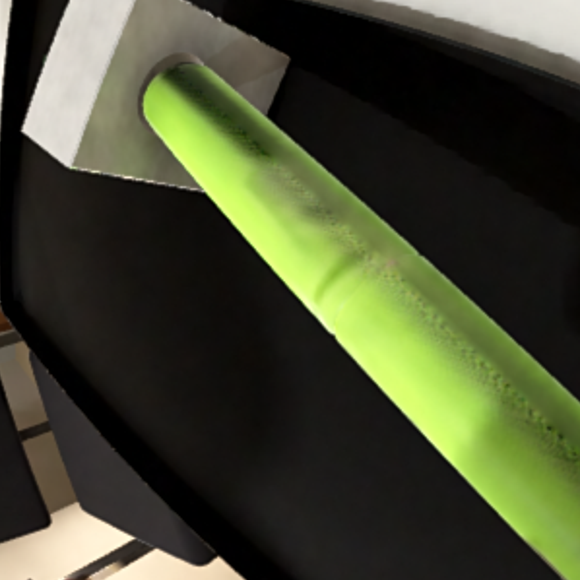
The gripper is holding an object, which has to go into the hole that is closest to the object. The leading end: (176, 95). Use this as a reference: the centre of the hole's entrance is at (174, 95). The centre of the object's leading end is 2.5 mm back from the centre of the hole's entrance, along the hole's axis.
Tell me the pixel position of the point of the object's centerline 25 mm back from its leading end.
(230, 149)
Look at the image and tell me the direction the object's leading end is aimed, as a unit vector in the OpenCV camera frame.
[-0.58, -0.60, 0.55]
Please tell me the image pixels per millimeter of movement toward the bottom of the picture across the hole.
4.1
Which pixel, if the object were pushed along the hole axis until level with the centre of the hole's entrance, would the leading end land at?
(170, 92)
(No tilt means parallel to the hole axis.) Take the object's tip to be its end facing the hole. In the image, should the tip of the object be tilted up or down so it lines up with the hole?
down
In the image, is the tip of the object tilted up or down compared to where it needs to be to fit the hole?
up
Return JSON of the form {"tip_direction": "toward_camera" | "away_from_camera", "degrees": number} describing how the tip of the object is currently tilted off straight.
{"tip_direction": "away_from_camera", "degrees": 4}
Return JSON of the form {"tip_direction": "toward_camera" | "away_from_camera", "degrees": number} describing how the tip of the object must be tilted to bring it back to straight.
{"tip_direction": "toward_camera", "degrees": 4}
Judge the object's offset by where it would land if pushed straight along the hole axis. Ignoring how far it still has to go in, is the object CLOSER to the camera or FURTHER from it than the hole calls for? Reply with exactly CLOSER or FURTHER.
CLOSER
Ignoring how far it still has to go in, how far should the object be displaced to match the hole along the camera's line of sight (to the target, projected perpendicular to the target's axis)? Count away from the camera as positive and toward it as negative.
+1 mm
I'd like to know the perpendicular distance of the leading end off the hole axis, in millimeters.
2
